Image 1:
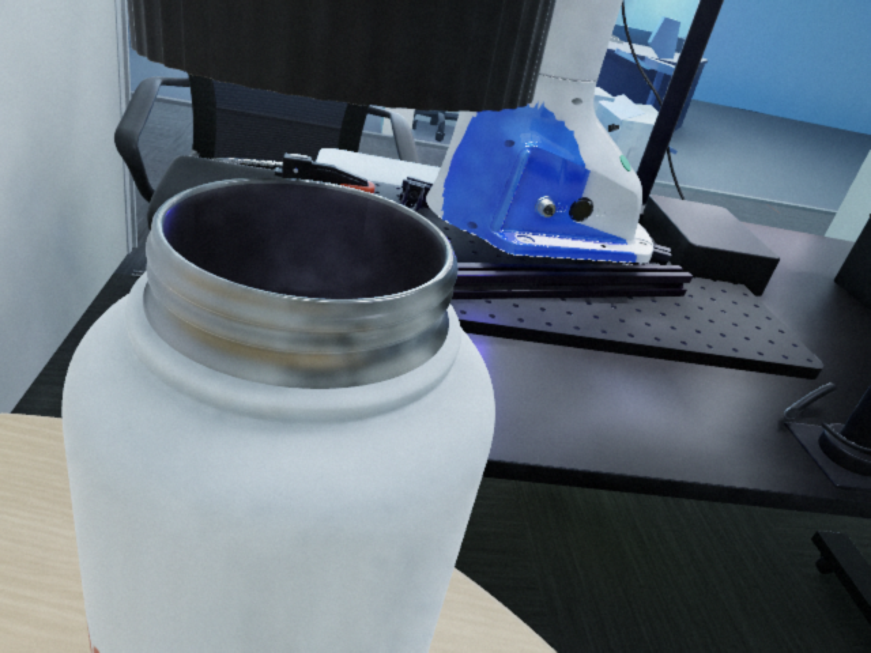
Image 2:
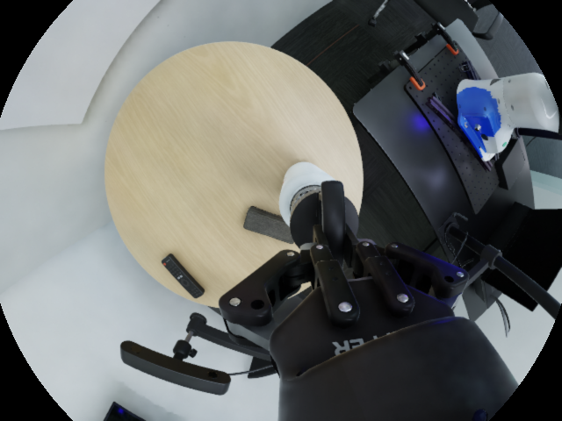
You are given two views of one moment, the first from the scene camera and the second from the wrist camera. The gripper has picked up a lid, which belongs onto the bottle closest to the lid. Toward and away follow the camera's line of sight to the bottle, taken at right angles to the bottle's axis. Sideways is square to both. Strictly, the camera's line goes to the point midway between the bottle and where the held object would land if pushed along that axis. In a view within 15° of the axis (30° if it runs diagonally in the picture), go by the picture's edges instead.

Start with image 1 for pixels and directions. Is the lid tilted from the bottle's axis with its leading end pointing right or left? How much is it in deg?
Right, 2 degrees
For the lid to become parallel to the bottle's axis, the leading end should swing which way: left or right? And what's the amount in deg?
Left, 2 degrees
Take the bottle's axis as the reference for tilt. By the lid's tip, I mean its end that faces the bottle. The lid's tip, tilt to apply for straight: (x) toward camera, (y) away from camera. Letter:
y
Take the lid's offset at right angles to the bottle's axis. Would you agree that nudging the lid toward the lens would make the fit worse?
No
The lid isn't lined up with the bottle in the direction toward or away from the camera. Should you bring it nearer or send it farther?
Nearer
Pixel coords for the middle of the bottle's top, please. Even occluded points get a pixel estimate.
(311, 229)
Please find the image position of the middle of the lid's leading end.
(342, 68)
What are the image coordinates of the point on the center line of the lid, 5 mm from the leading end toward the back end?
(344, 38)
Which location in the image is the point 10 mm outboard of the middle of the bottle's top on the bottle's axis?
(316, 179)
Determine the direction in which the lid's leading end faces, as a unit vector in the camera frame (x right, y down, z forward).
[-0.14, 0.88, 0.46]
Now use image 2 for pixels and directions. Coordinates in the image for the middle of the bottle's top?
(315, 212)
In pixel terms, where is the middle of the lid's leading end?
(322, 220)
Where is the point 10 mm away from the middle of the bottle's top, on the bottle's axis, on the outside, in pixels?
(316, 214)
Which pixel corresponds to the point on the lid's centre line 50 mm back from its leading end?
(331, 237)
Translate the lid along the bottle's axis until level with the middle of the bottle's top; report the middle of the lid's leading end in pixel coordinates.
(318, 211)
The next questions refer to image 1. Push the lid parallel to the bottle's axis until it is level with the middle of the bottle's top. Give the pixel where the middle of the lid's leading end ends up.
(325, 224)
